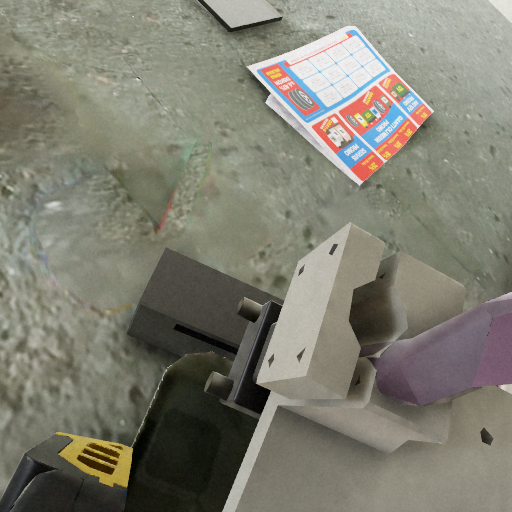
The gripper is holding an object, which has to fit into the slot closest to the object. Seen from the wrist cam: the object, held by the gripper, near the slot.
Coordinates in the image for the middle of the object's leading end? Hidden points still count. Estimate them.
(232, 362)
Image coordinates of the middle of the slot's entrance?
(225, 347)
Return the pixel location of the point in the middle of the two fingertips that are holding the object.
(191, 489)
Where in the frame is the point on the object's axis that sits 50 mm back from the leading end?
(196, 476)
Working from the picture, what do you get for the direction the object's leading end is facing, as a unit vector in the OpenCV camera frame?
[0.26, -0.78, 0.57]
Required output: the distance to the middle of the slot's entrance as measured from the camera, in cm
19.4 cm
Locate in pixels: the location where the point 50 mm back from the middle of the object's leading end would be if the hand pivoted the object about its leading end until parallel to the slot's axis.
(199, 477)
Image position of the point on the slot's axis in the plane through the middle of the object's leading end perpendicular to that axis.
(222, 358)
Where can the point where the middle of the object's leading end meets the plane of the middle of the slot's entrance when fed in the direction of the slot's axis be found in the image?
(236, 350)
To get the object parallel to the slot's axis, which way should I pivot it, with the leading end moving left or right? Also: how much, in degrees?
Left, 1 degree
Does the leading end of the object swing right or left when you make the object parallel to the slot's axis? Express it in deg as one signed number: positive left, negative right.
1
